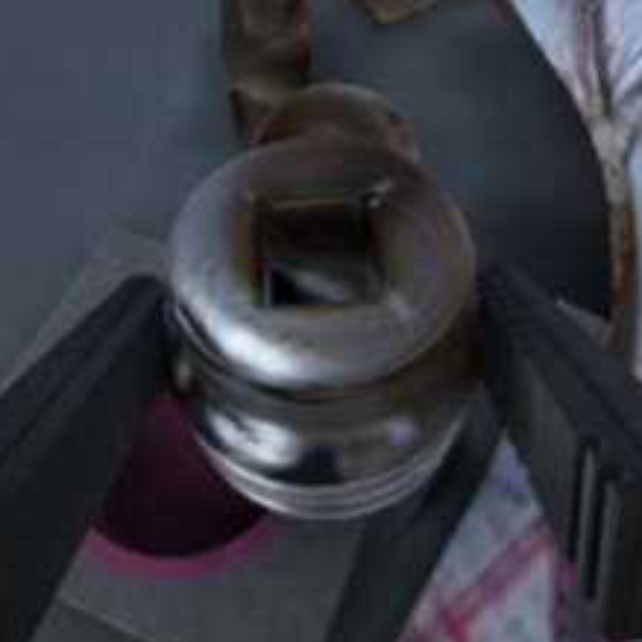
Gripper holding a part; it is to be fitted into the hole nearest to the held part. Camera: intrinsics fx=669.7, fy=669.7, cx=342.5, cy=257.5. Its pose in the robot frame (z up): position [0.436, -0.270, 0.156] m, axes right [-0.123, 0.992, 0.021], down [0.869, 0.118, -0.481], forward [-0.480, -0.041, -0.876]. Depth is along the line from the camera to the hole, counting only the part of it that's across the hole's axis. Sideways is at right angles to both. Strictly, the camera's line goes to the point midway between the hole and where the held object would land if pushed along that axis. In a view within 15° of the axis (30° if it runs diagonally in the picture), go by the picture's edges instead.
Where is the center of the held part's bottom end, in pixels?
[326, 378]
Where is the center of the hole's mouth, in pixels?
[182, 430]
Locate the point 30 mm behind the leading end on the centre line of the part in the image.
[321, 283]
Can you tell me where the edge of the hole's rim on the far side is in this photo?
[152, 329]
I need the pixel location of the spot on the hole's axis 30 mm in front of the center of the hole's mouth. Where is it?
[145, 379]
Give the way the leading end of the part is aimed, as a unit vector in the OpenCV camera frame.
[0.00, 0.53, 0.85]
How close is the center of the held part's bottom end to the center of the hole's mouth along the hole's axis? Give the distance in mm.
25.4 mm
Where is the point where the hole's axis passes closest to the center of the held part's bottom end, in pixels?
[152, 388]
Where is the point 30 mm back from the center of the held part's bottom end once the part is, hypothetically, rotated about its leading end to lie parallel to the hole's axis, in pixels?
[326, 297]
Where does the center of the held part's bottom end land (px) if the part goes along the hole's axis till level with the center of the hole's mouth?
[326, 421]
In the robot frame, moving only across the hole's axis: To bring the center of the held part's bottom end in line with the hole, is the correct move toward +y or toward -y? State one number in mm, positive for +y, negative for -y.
-26.8
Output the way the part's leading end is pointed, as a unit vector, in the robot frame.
[0.06, 0.03, -1.00]
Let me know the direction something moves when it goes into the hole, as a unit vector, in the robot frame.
[0.00, 0.00, -1.00]
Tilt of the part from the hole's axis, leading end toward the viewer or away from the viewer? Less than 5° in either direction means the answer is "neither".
neither
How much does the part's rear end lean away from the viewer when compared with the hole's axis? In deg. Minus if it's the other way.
4
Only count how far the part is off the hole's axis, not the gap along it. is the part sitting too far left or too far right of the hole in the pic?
too far right
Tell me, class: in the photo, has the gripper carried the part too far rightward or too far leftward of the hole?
It has carried it too far rightward.
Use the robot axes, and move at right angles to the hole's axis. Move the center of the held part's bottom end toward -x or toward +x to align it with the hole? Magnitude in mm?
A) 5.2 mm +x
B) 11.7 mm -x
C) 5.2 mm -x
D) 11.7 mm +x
A
